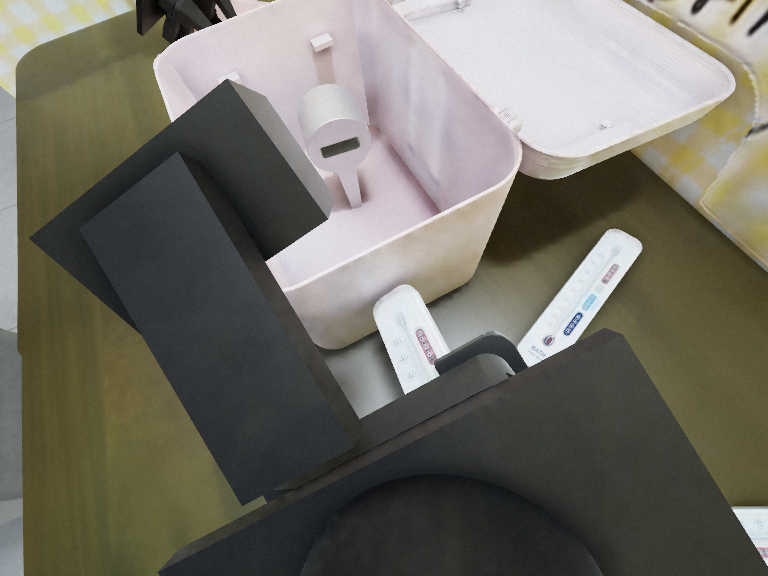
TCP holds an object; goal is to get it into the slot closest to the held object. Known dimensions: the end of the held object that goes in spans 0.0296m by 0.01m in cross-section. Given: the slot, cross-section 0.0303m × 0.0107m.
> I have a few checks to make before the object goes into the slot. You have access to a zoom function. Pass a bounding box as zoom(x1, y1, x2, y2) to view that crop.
zoom(210, 130, 590, 510)
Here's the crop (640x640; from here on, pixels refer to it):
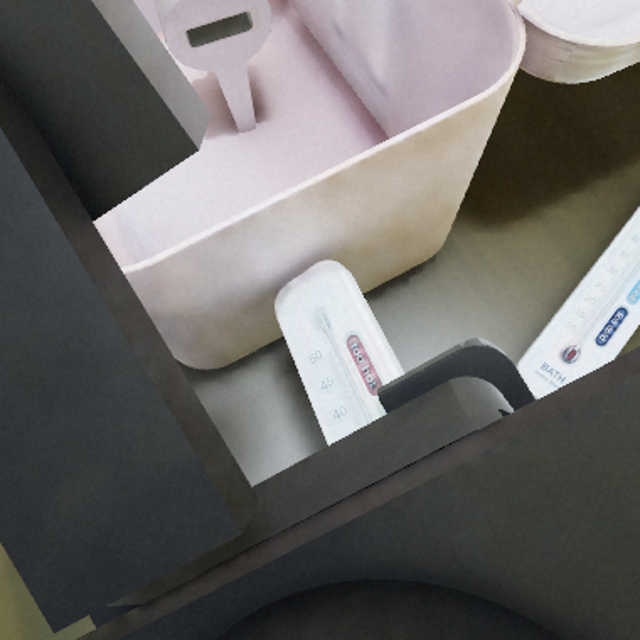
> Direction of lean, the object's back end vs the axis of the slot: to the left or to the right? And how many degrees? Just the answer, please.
right, 5°
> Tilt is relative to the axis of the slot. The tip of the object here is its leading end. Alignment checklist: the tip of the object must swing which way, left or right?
right
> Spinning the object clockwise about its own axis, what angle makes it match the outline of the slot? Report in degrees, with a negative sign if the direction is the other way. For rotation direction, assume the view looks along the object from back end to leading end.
22
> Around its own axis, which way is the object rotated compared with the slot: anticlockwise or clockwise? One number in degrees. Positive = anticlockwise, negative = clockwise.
22
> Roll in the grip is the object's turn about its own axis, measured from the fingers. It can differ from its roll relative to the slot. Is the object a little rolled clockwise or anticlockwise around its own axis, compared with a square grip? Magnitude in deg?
anticlockwise, 6°
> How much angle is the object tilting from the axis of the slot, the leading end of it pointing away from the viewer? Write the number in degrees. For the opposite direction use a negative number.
13
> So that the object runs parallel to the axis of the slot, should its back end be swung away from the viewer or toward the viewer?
away
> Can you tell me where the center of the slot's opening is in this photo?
(219, 30)
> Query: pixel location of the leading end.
(306, 278)
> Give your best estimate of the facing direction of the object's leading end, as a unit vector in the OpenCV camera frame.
[-0.33, -0.73, 0.60]
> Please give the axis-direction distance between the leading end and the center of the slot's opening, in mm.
126.2 mm
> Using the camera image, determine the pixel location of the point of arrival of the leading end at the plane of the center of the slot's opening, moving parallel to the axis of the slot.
(220, 32)
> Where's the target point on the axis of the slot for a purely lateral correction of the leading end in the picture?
(305, 276)
